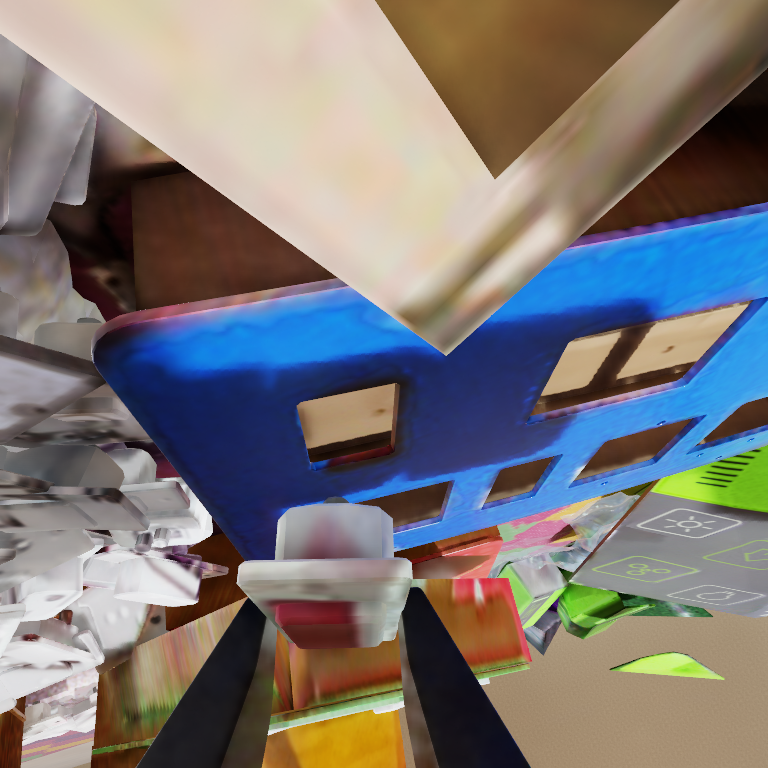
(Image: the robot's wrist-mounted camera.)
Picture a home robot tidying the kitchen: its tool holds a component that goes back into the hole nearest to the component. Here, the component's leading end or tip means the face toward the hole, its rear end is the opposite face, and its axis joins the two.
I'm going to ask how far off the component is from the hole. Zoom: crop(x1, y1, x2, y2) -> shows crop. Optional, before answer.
crop(50, 348, 470, 768)
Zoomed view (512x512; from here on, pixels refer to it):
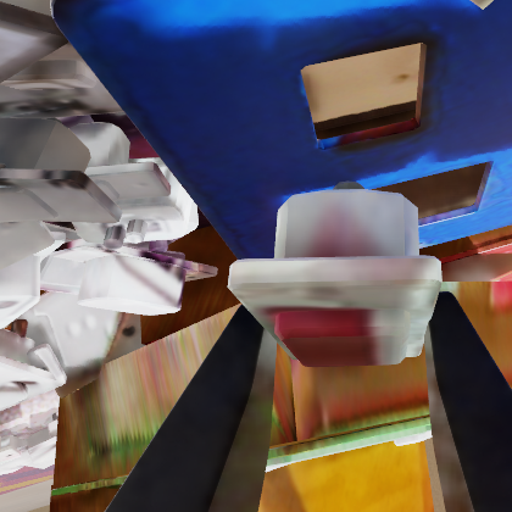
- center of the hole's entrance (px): (367, 101)
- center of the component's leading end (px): (351, 201)
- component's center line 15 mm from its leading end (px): (349, 301)
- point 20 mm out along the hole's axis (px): (394, 210)
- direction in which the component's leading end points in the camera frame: [-0.03, -0.84, 0.54]
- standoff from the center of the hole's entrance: 17.6 mm
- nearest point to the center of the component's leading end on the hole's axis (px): (391, 196)
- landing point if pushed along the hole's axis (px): (329, 103)
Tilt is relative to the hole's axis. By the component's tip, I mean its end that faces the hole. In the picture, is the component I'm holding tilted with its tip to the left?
No
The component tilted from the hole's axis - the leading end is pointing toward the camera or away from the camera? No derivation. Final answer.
away
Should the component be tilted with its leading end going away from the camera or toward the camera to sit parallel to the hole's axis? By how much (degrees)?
2 deg toward
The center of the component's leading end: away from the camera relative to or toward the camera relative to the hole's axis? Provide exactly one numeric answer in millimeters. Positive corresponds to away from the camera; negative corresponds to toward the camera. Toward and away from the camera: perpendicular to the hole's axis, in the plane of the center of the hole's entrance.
-2.7
